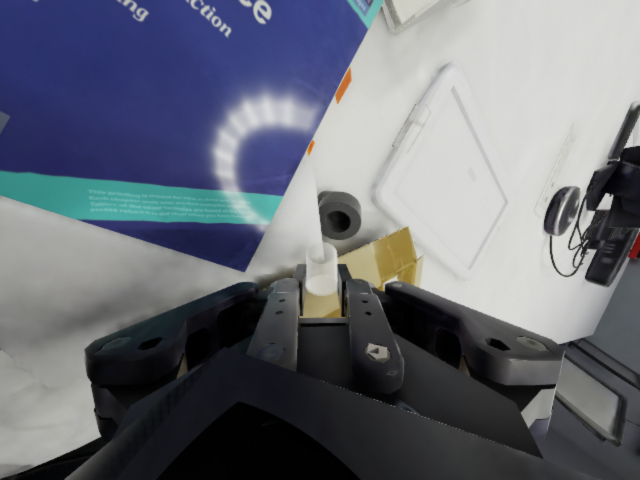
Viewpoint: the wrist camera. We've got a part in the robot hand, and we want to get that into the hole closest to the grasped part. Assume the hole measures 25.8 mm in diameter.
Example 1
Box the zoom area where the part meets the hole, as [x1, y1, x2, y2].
[250, 190, 400, 340]
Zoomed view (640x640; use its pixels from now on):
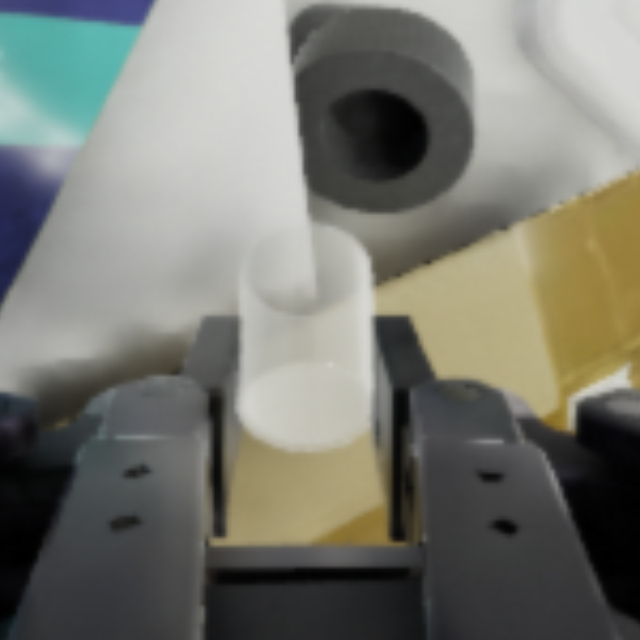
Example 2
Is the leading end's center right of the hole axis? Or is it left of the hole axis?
left
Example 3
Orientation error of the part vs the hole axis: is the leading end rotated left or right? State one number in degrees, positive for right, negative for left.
-9
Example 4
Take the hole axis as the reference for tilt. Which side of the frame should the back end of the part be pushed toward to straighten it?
Left
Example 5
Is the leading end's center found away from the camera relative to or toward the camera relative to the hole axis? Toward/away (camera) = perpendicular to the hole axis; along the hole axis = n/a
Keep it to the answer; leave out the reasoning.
toward
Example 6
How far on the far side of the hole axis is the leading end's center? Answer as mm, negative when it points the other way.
-3.3
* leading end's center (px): (306, 272)
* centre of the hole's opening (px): (373, 137)
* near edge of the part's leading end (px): (315, 222)
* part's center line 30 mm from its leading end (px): (307, 400)
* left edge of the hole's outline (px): (319, 126)
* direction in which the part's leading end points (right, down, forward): [0.00, -0.62, 0.78]
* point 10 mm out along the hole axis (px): (369, 162)
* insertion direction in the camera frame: [0.17, -0.63, 0.76]
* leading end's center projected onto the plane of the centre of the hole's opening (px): (342, 119)
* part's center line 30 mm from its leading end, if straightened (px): (276, 400)
